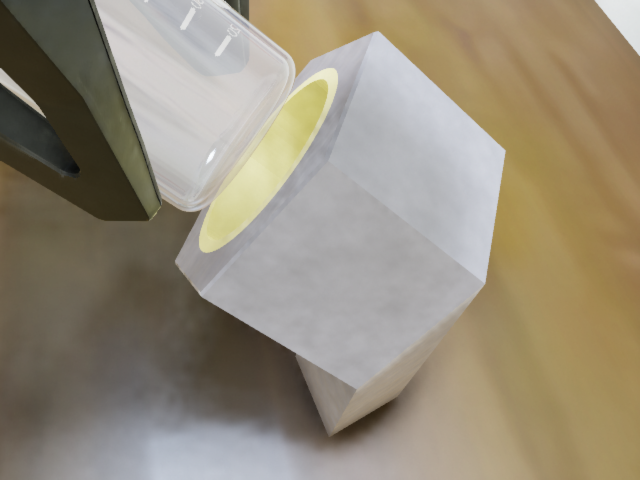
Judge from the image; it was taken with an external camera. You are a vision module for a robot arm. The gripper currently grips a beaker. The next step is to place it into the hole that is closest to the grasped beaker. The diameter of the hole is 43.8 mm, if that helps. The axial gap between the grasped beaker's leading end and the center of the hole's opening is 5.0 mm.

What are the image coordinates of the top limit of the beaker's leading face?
[298, 70]

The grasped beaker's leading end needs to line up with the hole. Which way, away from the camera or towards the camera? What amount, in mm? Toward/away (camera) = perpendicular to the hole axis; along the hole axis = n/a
0.3 mm away

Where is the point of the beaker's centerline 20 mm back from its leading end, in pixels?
[170, 86]

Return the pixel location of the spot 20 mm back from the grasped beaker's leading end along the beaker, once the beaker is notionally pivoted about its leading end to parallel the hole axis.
[171, 85]

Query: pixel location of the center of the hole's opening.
[264, 158]

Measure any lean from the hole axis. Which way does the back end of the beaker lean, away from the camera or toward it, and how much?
Away from the camera, 4 degrees.

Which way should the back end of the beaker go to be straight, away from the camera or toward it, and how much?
Toward the camera, 4 degrees.

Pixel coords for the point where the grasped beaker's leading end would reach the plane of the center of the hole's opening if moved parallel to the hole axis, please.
[266, 156]

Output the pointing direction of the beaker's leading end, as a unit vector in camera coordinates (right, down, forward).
[0.78, 0.54, 0.31]

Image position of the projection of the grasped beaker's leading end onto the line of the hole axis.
[246, 145]
